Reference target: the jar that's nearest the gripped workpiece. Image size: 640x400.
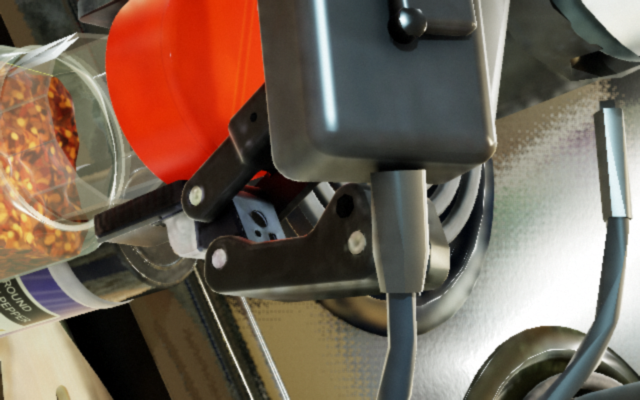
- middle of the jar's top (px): (110, 118)
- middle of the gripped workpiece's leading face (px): (179, 93)
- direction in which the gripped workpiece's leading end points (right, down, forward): [-0.78, 0.24, 0.58]
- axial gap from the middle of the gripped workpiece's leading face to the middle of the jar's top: 28.3 mm
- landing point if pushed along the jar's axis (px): (103, 121)
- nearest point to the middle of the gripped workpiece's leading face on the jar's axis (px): (185, 90)
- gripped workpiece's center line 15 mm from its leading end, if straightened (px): (221, 78)

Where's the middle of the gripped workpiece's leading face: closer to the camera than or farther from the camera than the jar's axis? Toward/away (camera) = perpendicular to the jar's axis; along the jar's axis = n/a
closer
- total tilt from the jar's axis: 0°
